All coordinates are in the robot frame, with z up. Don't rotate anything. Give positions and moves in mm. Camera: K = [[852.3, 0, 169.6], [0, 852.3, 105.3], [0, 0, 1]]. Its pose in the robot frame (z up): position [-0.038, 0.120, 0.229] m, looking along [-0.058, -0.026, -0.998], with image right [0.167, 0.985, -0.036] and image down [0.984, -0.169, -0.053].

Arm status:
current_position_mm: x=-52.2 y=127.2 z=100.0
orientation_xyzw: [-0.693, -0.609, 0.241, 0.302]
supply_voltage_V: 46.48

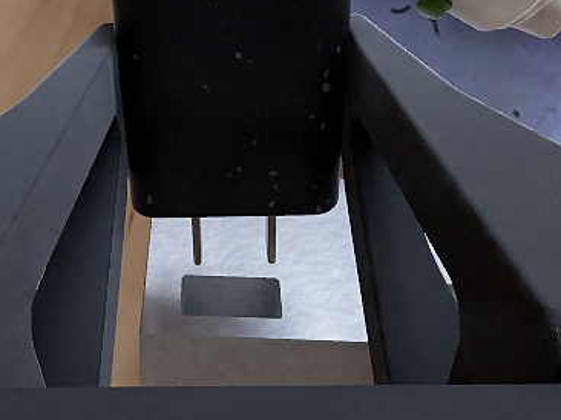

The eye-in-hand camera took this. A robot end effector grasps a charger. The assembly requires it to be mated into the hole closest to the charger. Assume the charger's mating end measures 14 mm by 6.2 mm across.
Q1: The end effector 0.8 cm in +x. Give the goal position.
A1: x=-44.2 y=127.2 z=100.0

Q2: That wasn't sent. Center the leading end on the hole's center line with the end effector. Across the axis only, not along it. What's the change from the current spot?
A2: x=-0.4 y=0.0 z=-0.5
